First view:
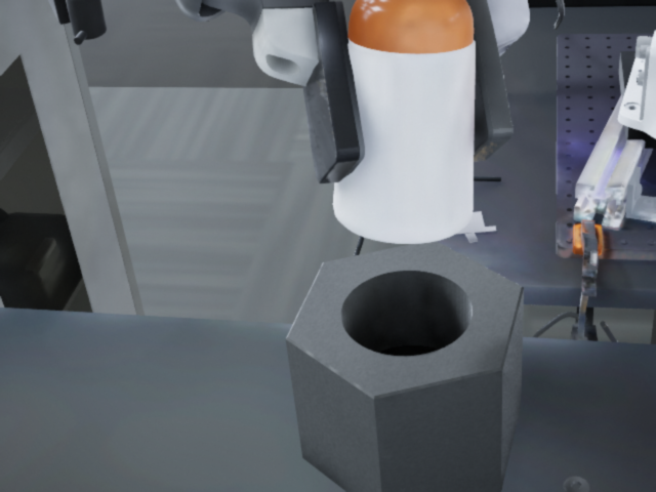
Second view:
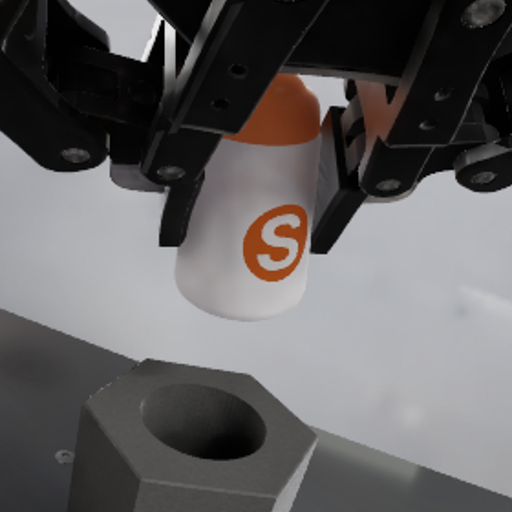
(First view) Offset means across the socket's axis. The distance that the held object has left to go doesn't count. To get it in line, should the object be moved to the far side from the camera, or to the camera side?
To the far side from the camera, 8.5 mm.
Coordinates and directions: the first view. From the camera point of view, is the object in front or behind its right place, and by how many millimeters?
In front, 8.5 mm
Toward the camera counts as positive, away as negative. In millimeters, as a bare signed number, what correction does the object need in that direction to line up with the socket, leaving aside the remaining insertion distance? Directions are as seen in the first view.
-8.5
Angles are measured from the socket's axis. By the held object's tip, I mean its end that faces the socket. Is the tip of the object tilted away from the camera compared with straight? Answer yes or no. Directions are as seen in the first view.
no
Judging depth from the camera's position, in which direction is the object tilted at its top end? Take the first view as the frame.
Away from the camera's position
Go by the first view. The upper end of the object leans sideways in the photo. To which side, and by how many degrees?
Right, 5°
